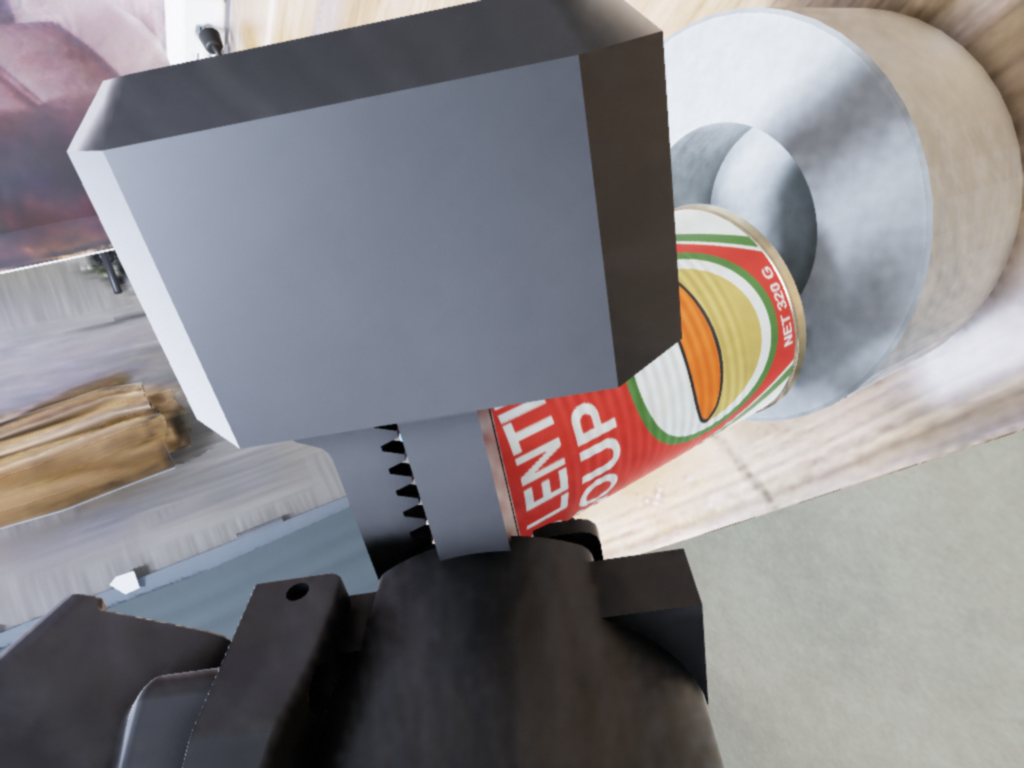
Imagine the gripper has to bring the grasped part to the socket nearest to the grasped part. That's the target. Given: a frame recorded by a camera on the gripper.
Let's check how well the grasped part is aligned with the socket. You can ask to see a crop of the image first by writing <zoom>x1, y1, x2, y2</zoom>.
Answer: <zoom>434, 0, 1024, 590</zoom>
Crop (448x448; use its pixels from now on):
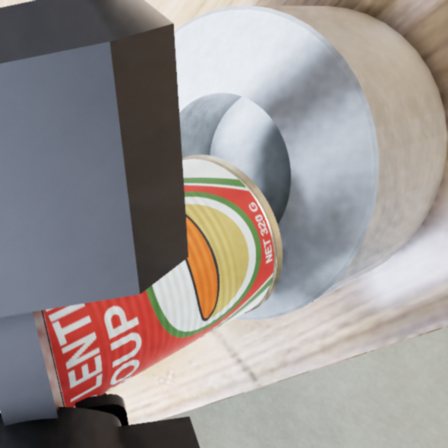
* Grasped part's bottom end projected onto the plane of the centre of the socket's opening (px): [238, 227]
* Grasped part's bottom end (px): [211, 236]
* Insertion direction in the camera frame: [0.81, -0.28, 0.51]
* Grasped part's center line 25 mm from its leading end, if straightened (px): [168, 251]
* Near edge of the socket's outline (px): [287, 151]

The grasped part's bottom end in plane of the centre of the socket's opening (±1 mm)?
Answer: No
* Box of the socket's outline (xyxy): [158, 93, 290, 254]
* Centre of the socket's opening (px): [216, 177]
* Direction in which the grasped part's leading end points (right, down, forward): [0.84, -0.38, 0.40]

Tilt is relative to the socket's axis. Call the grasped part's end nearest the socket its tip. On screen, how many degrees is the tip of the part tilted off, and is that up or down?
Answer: 5.4°, up

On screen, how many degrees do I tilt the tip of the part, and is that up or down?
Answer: 5.4°, down
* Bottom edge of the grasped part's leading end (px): [238, 312]

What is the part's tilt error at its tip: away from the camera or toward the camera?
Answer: The tip is off by 7.1° toward the camera.
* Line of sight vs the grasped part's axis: 49.1 deg

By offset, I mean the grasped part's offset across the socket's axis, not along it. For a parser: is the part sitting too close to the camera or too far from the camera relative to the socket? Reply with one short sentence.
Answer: It is too close to the camera.

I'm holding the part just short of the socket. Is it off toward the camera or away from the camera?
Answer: It's off toward the camera.
